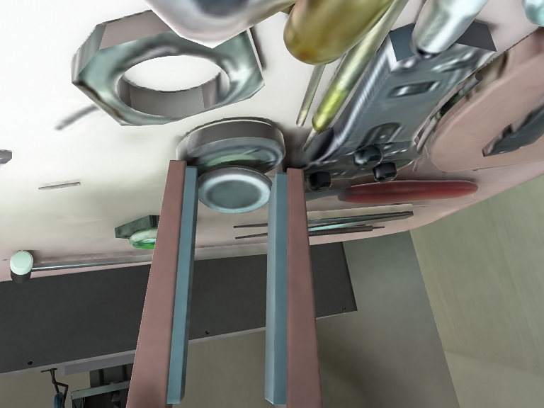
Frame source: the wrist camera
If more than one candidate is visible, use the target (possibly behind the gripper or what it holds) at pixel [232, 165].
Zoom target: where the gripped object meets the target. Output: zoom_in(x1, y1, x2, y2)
zoom_in(160, 80, 350, 270)
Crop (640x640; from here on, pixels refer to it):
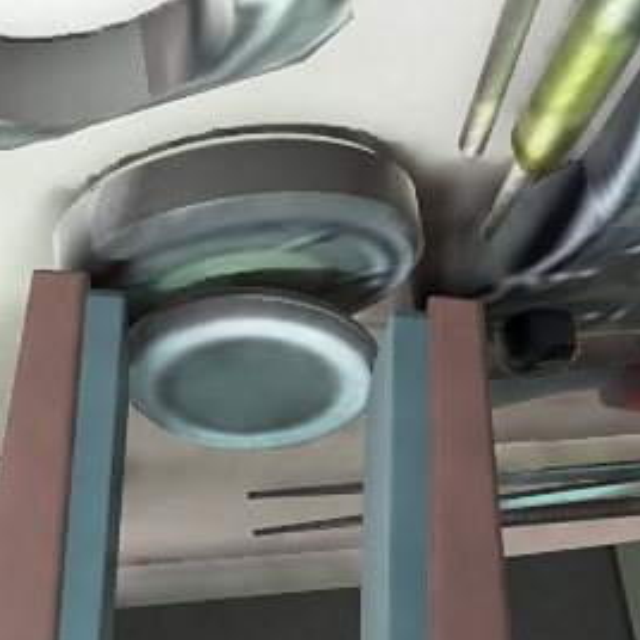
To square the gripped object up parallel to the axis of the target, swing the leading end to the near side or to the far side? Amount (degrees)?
near side, 17°
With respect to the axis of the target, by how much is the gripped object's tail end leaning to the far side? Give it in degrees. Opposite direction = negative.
-17
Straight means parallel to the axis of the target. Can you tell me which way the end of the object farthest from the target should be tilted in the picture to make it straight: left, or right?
Right
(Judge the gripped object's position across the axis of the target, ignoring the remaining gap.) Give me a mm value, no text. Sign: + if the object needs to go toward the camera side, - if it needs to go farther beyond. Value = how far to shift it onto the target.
7
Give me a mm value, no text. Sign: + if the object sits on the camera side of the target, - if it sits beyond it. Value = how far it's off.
-7
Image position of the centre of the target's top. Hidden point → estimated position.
x=245, y=287
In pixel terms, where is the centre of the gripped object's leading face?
x=251, y=359
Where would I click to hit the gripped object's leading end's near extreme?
x=244, y=279
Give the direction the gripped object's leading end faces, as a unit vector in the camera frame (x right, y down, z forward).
[-0.02, -0.84, 0.54]
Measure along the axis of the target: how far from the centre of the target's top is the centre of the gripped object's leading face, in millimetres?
5 mm
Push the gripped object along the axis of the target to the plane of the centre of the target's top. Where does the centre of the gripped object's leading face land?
x=243, y=313
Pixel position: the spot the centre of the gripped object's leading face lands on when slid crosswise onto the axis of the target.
x=253, y=335
